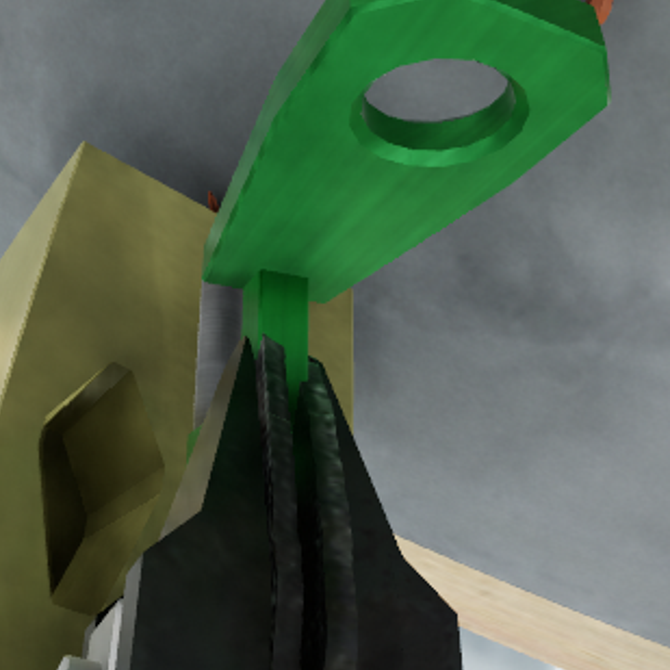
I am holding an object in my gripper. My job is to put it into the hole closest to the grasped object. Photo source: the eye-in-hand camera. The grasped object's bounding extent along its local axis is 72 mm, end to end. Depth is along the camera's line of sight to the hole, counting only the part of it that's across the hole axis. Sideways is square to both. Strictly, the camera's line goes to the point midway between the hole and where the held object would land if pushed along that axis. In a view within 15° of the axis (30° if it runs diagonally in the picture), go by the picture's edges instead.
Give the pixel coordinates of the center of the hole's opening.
[99, 479]

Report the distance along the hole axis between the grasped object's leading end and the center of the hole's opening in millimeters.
10.6 mm

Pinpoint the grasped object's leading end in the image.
[212, 353]

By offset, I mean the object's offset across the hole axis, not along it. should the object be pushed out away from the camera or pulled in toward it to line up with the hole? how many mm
pulled in toward the camera, 20.9 mm

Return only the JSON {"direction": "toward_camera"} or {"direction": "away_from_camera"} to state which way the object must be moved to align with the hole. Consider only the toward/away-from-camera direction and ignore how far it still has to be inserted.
{"direction": "toward_camera"}

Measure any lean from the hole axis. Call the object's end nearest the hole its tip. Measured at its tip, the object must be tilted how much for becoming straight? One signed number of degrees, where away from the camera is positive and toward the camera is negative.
-19°

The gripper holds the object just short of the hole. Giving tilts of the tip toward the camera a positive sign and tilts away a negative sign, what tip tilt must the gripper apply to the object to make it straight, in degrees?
+19°

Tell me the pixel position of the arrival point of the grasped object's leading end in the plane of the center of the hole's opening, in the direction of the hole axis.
[174, 384]

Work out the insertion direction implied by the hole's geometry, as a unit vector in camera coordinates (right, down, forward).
[-0.57, 0.51, 0.64]

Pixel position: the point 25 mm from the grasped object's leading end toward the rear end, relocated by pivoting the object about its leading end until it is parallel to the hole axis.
[326, 261]

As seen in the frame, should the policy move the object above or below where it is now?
Below
